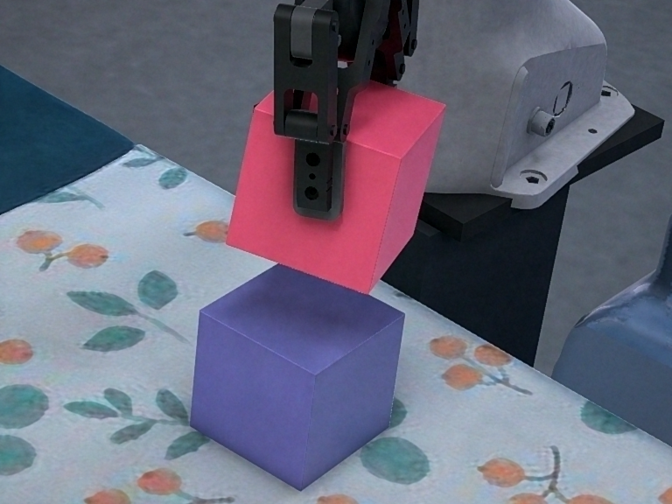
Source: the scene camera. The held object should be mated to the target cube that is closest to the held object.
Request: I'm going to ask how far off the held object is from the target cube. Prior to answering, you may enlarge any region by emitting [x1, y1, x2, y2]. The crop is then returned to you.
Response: [100, 70, 470, 440]
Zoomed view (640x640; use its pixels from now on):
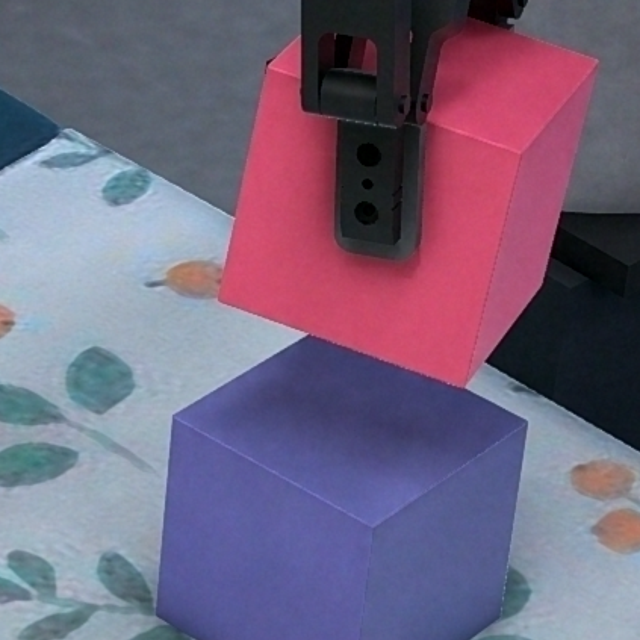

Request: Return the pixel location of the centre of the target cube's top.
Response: (352, 417)

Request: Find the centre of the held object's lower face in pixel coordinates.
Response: (382, 293)

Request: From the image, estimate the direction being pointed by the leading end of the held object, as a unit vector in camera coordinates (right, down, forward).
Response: [-0.20, 0.86, 0.47]

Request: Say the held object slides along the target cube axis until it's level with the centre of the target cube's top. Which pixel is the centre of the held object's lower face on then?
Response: (367, 418)

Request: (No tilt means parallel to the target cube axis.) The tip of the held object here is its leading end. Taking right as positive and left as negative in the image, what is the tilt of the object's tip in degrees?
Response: -5°

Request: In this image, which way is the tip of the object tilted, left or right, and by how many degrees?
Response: Left, 5 degrees

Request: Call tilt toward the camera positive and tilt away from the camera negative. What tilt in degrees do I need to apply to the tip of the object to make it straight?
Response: -5°

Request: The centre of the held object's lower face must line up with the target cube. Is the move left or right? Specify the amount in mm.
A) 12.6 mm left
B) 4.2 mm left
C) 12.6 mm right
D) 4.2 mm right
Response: B

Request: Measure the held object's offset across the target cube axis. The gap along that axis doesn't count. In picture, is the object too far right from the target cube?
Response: Yes

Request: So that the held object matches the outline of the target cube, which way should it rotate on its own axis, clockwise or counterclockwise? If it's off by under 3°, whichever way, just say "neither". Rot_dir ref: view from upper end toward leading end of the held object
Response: Clockwise
